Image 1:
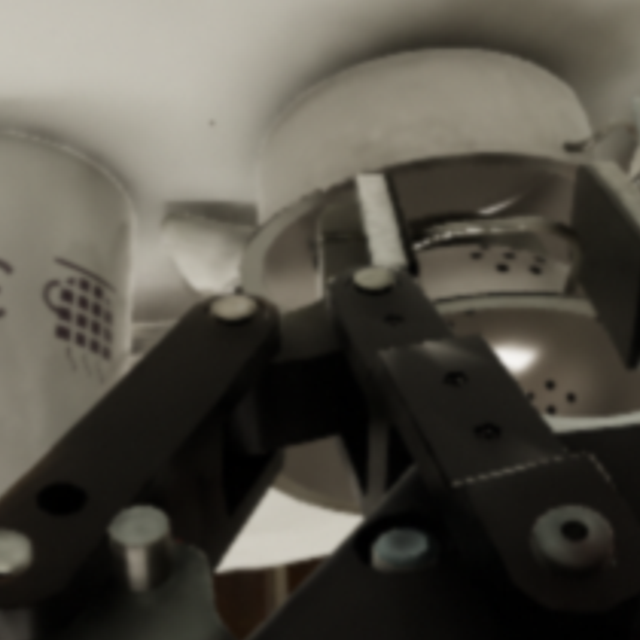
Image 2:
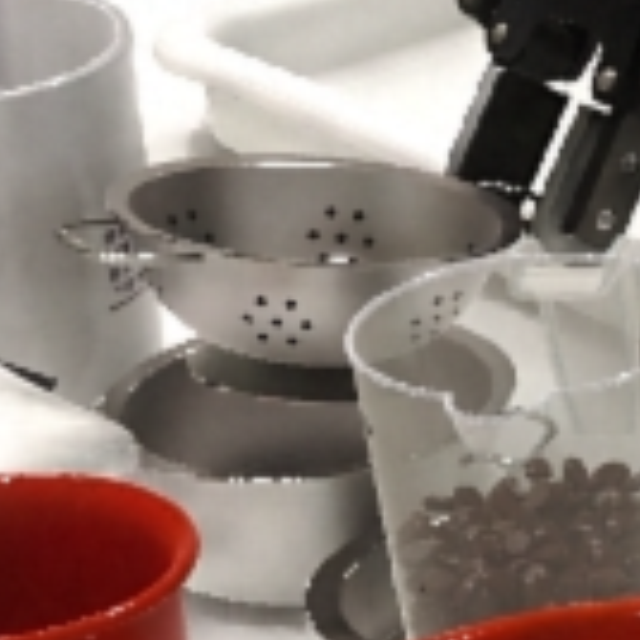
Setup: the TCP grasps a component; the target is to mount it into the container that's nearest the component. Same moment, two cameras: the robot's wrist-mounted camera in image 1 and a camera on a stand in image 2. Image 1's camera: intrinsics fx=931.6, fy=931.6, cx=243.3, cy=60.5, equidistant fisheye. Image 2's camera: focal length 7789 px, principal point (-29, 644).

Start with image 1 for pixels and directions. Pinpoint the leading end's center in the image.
(439, 287)
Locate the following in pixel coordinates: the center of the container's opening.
(439, 266)
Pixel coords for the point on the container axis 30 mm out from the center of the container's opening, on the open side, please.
(454, 378)
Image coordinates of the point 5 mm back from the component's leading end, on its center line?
(441, 303)
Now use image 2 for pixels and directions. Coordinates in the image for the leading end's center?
(303, 371)
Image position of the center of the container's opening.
(307, 394)
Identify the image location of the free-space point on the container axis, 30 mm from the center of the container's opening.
(294, 278)
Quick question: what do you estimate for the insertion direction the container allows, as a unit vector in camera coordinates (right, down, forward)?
[0.12, 0.90, 0.42]
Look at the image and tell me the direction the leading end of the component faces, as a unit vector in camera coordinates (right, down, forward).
[-0.05, 0.95, 0.31]
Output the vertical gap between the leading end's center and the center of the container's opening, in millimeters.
5.6 mm
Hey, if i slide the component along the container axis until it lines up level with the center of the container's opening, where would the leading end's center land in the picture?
(305, 393)
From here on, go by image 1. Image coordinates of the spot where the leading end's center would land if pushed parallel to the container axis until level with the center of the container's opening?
(436, 267)
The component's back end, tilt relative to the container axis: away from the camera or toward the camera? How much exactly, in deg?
toward, 11°
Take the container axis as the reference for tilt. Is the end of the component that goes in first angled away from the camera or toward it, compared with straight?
away
